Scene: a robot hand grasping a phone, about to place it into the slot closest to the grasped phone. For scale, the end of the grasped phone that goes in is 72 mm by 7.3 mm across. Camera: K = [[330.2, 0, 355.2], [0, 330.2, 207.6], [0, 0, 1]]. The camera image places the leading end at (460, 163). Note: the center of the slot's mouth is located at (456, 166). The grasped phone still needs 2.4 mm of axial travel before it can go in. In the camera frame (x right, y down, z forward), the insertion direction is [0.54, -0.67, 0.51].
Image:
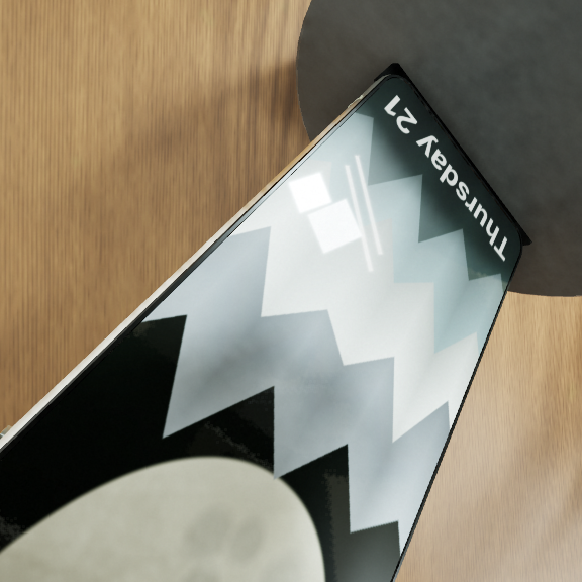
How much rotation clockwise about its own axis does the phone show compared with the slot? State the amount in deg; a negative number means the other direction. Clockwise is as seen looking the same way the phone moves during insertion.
+1

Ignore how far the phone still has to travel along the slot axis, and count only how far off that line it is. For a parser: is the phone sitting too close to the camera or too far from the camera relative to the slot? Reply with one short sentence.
It is too close to the camera.

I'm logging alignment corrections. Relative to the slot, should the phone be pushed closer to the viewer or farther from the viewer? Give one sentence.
It should be pushed farther from the viewer.

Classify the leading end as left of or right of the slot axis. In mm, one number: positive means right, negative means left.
+1

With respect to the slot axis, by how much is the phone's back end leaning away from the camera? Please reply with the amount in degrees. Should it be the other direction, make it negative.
+1

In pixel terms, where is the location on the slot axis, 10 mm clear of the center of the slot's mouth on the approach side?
(444, 185)

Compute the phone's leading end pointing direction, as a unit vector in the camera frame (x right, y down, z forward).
[0.54, -0.68, 0.50]

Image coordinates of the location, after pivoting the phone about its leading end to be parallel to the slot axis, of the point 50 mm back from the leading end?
(381, 289)

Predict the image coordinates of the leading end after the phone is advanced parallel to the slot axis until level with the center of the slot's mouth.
(463, 158)

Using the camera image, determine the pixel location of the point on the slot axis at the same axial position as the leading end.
(453, 170)
